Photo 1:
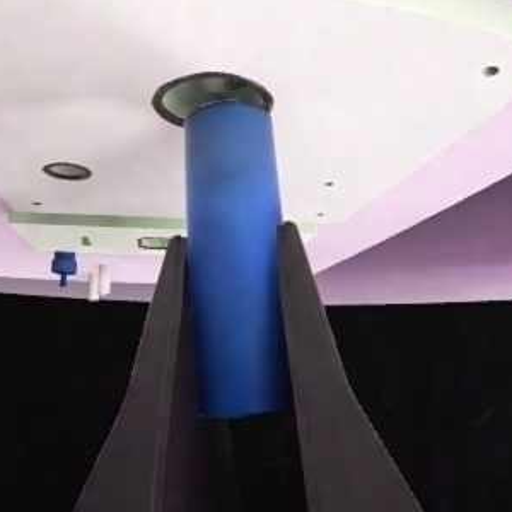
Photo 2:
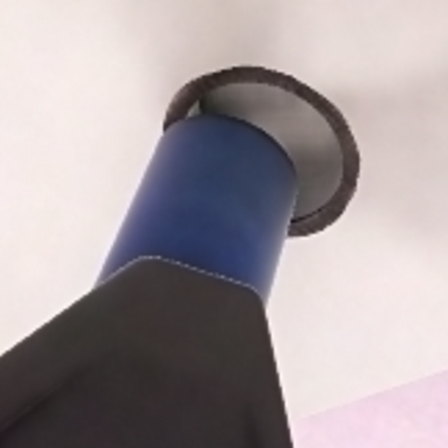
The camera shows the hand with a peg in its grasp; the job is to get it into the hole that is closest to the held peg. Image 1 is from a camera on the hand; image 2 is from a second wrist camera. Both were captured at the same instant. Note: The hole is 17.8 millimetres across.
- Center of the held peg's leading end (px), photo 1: (227, 122)
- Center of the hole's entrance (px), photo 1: (212, 104)
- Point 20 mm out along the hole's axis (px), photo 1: (211, 211)
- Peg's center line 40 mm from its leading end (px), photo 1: (244, 349)
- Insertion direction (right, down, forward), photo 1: [-0.03, -0.96, 0.28]
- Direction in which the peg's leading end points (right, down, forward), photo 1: [-0.09, -0.94, 0.34]
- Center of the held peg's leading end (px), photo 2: (226, 171)
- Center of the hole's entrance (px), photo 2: (260, 155)
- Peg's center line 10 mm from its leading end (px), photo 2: (202, 237)
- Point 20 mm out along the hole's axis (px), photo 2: (213, 279)
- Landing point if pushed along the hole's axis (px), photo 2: (232, 156)
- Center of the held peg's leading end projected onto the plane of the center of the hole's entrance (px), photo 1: (227, 109)
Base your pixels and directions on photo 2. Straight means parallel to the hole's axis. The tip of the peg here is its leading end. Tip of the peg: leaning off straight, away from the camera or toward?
Toward
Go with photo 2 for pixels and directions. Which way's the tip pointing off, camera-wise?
Toward the camera.
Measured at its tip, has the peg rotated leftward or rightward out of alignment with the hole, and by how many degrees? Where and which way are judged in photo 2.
Leftward, 2°
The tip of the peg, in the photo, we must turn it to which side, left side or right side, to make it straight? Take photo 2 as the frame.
right
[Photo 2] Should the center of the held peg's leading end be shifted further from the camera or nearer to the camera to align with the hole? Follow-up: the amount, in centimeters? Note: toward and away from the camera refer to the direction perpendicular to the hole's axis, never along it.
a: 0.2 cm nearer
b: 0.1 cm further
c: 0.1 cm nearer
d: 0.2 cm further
a
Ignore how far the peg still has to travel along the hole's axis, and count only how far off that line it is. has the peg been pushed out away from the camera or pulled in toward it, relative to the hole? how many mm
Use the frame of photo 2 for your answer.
pushed out away from the camera, 2 mm
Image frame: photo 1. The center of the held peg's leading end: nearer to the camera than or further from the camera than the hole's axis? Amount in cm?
Further, 0.2 cm
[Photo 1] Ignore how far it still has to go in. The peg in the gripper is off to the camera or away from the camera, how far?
Away from the camera, 2 mm.
